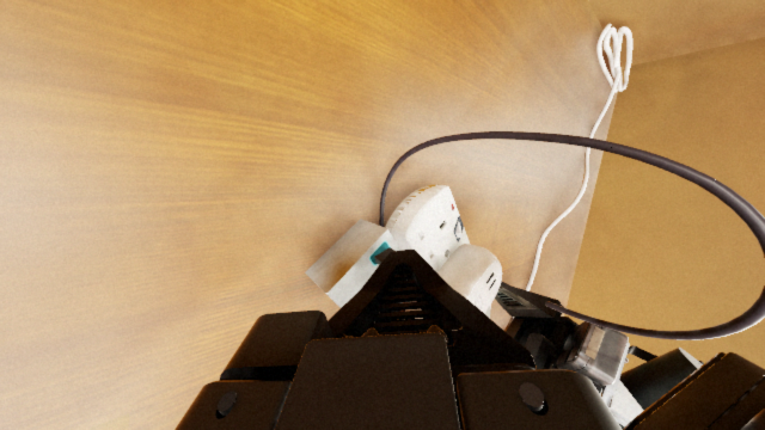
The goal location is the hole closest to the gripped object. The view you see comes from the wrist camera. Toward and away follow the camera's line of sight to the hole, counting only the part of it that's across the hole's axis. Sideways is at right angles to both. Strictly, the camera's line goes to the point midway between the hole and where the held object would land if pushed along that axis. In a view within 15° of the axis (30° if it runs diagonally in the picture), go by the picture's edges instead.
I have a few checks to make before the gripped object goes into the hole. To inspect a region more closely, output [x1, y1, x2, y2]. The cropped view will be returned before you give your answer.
[310, 190, 430, 310]
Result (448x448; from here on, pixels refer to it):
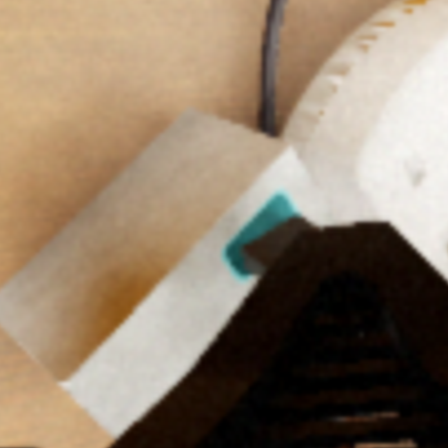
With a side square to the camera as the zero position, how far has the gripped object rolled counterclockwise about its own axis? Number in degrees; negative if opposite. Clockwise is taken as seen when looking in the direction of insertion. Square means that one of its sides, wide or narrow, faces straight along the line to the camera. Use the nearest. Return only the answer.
-32
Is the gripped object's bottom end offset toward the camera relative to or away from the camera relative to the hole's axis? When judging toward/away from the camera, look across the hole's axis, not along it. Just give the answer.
Toward
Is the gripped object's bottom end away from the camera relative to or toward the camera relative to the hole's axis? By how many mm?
Toward, 2 mm
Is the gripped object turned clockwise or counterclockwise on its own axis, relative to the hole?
Clockwise
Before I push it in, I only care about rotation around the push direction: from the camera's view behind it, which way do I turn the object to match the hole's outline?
Counterclockwise
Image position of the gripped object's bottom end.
[271, 240]
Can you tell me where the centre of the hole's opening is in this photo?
[262, 235]
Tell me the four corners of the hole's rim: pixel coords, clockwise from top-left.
[280, 188], [300, 219], [243, 282], [222, 251]
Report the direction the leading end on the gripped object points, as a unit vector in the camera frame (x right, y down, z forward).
[-0.58, -0.27, 0.77]
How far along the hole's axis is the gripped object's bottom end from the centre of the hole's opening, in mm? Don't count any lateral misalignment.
5 mm
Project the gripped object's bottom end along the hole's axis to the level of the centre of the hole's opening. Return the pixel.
[253, 231]
